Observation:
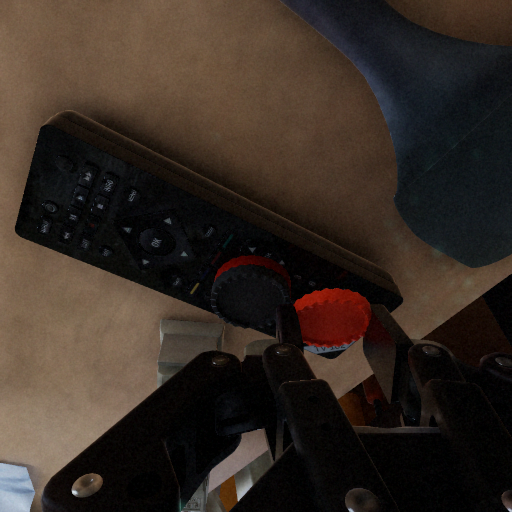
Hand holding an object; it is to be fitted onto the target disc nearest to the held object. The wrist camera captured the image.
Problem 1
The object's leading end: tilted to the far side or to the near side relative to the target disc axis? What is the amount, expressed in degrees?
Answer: near side, 6°
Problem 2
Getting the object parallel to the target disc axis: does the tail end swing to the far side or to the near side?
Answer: near side
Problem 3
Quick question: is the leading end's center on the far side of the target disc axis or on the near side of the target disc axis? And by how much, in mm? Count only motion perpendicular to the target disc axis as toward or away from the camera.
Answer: far side, 4.0 mm
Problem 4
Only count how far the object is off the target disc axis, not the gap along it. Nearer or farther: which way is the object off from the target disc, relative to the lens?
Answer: Farther
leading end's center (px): (329, 312)
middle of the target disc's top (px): (250, 303)
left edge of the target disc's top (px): (210, 305)
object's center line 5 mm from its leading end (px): (330, 323)
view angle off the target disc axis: 47°
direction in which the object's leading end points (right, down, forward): [0.00, -0.73, 0.69]
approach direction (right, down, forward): [0.02, -0.65, 0.76]
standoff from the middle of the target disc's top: 3.6 mm
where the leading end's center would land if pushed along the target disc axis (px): (328, 306)
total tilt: 6°
